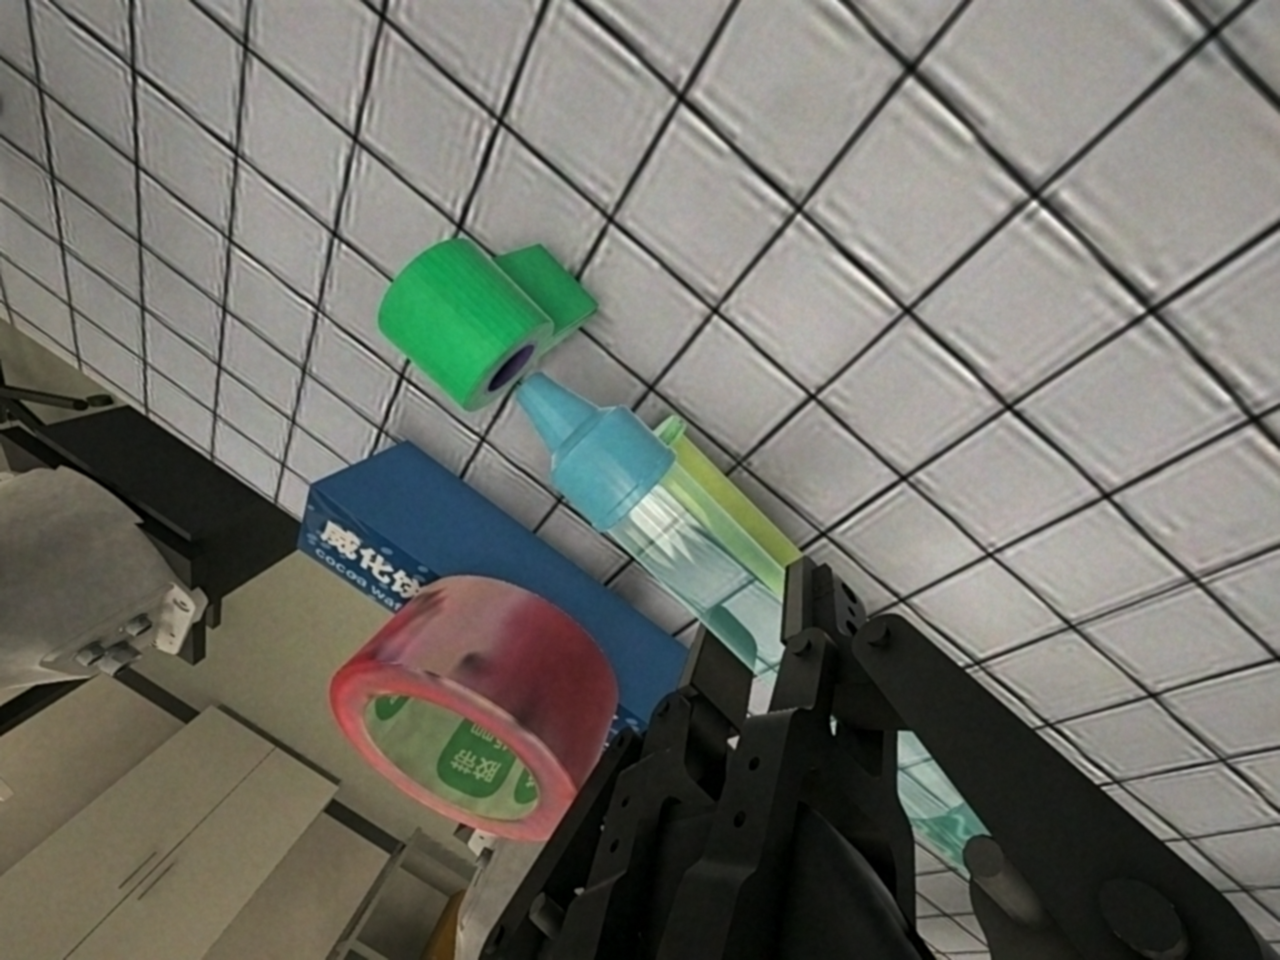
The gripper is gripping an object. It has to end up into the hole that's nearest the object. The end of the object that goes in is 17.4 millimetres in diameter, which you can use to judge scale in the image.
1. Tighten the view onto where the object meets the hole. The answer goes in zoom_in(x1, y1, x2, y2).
zoom_in(430, 310, 670, 550)
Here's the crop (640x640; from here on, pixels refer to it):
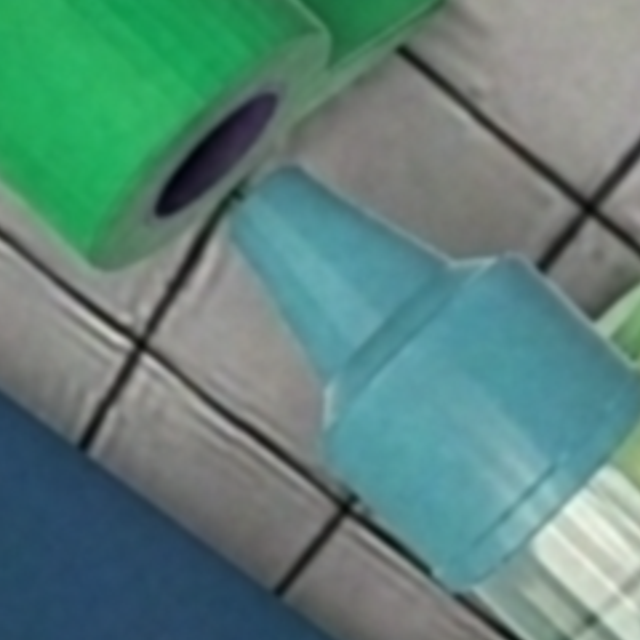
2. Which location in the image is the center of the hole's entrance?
(217, 155)
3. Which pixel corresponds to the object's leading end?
(259, 197)
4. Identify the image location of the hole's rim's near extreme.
(201, 140)
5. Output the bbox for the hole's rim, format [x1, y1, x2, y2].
[154, 92, 277, 217]
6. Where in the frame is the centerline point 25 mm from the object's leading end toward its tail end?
(417, 352)
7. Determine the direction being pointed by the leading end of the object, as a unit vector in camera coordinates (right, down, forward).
[-0.71, -0.70, -0.09]
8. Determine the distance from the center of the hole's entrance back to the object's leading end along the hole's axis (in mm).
7.4
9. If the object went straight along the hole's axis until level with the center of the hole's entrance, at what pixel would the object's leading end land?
(210, 150)
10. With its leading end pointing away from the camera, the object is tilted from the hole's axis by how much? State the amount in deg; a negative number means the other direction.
3.4
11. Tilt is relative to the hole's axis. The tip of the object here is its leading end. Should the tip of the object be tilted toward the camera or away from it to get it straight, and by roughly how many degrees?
Toward the camera, 3.4°
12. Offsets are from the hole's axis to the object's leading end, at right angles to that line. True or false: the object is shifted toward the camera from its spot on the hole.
True
